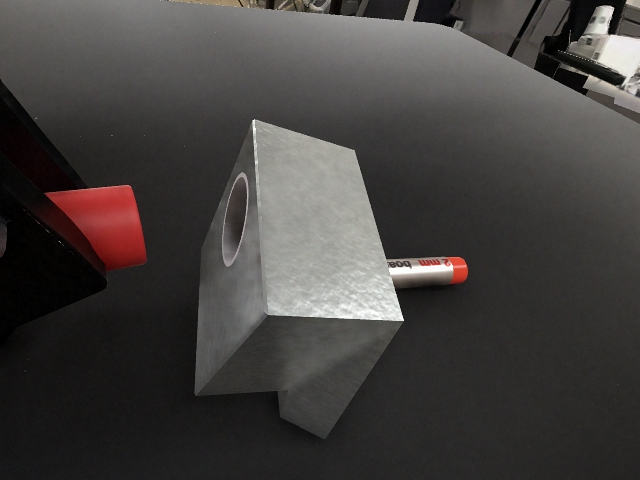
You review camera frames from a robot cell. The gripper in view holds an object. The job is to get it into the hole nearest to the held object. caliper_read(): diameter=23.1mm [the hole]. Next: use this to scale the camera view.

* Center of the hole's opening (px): (233, 219)
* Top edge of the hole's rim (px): (240, 177)
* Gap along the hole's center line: 22.5 mm
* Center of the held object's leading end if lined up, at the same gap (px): (141, 203)
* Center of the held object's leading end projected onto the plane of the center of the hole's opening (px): (231, 238)
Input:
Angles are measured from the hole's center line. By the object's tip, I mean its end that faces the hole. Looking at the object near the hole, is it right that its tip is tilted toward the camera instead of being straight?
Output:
No
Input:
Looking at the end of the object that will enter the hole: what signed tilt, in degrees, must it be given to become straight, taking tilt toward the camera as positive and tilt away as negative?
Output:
5°
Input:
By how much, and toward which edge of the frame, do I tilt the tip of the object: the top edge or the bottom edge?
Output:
18° toward the bottom edge
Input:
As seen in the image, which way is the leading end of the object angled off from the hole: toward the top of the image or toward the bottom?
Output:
top
